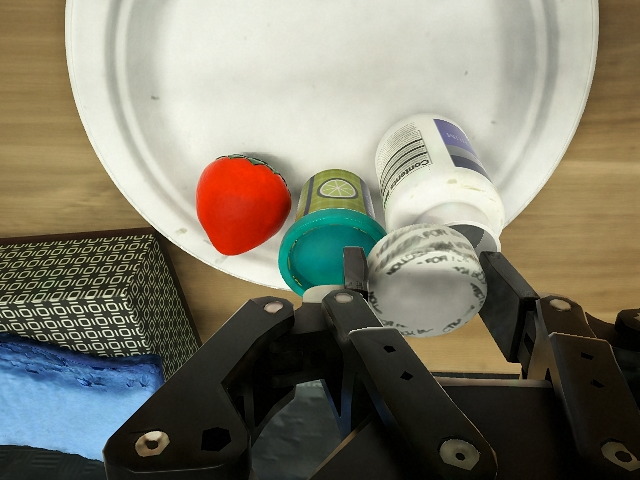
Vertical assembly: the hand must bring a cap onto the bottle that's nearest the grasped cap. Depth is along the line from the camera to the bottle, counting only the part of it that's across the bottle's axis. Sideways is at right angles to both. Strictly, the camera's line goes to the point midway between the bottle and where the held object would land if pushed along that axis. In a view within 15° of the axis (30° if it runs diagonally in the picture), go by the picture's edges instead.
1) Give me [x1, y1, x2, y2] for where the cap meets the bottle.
[280, 130, 550, 400]
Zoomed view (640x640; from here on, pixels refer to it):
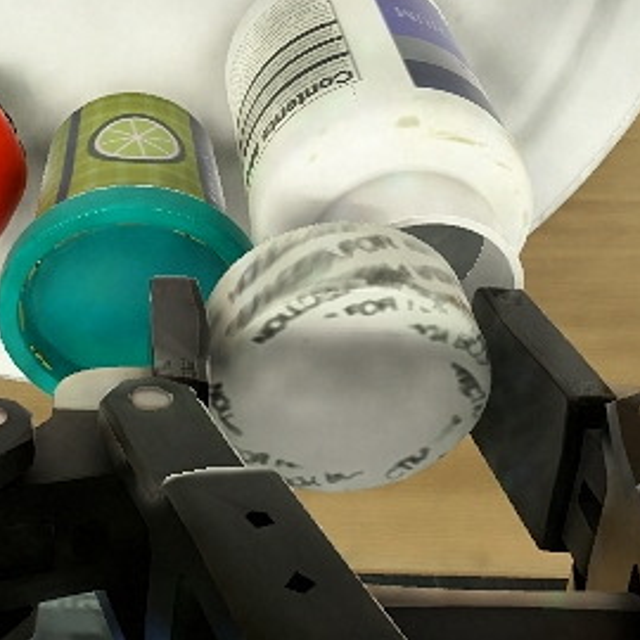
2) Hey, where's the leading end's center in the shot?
x=331, y=321
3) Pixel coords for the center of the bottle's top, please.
x=418, y=301
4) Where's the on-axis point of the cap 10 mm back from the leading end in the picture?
x=341, y=366
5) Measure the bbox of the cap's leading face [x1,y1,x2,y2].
[202, 216, 462, 414]
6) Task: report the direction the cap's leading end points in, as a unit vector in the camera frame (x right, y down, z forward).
[0.03, -0.59, 0.81]
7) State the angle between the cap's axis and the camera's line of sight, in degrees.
40
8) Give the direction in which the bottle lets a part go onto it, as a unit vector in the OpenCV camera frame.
[0.02, -0.59, 0.81]
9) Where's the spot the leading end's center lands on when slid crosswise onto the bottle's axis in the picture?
x=422, y=312
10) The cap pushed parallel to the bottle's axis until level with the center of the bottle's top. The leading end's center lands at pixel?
x=328, y=310
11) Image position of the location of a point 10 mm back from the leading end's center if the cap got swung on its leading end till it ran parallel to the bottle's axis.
x=342, y=366
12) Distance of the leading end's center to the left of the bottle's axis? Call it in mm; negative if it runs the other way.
13.1
